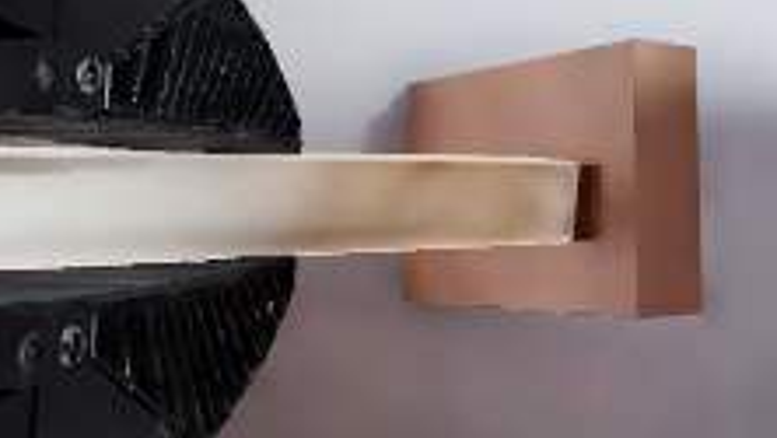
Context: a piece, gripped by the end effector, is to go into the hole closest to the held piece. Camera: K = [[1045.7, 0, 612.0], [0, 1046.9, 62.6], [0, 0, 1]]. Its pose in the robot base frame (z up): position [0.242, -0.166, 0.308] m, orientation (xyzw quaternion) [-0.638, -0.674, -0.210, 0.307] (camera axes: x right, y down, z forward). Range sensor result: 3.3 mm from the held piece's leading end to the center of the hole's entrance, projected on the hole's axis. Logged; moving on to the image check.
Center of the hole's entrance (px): (569, 200)
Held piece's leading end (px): (552, 198)
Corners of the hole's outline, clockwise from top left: (540, 161), (600, 156), (601, 242), (540, 242)
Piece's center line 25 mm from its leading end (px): (459, 198)
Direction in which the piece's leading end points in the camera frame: [0.76, 0.08, 0.65]
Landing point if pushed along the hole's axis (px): (563, 198)
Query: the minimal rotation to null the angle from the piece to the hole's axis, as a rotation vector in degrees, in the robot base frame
[-2, 0, -1]
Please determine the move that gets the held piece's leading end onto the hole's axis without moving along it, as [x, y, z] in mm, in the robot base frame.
[0.5, 0.0, 2.3]
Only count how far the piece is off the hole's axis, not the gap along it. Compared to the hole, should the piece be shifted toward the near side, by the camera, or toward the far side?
Toward the near side, 2.4 mm.
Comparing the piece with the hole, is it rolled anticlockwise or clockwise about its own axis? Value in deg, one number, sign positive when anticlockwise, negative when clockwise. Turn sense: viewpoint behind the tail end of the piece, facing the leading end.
-7
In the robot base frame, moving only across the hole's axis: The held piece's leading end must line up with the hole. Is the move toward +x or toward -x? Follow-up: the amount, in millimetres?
0.5 mm +x
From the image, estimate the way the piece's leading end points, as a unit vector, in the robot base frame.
[-0.01, 1.00, 0.04]
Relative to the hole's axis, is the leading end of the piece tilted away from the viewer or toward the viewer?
Toward
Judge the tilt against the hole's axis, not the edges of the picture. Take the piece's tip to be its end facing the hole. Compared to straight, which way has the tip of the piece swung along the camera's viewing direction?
Toward the camera
